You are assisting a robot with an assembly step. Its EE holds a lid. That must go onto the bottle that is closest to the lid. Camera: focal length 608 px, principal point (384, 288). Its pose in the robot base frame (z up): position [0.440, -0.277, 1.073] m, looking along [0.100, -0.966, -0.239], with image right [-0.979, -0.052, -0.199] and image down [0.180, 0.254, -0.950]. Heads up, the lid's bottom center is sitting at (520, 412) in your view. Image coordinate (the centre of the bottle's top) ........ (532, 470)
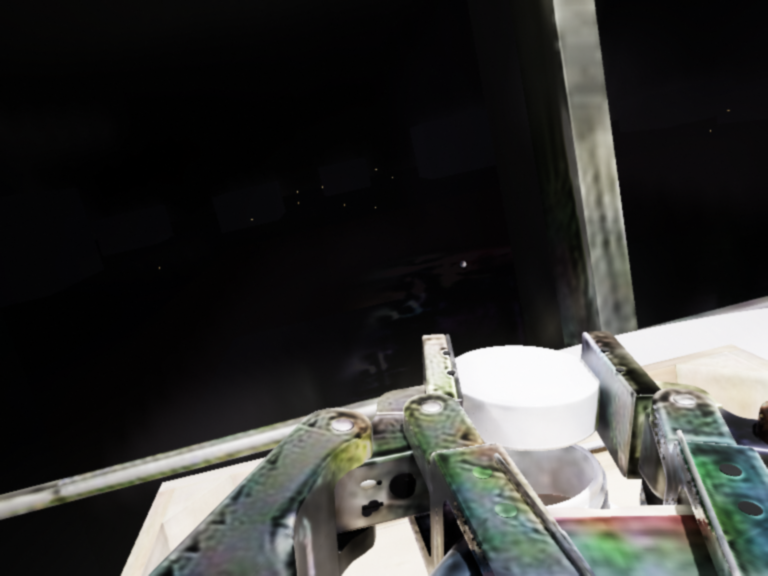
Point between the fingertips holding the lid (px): (513, 365)
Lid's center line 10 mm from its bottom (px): (520, 377)
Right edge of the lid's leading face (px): (598, 414)
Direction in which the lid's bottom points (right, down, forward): [0.04, 0.97, 0.26]
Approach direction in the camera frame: [0.20, 0.95, 0.24]
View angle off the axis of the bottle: 58 deg
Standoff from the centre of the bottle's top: 15.4 mm
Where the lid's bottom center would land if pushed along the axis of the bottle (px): (528, 463)
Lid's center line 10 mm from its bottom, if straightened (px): (514, 378)
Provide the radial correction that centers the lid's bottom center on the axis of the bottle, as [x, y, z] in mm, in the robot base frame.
[-0.4, 3.4, 0.0]
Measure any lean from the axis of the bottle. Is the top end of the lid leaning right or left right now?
Right
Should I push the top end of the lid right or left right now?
Left
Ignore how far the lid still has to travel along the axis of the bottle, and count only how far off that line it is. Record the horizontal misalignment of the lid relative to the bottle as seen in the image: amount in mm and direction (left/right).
0.7 mm left
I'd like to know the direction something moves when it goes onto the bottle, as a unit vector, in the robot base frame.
[0.00, 0.00, -1.00]
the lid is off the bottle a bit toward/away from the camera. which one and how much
away, 3.3 mm
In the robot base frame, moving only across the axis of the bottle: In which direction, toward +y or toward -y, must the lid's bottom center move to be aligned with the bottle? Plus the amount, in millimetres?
+y, 3.4 mm
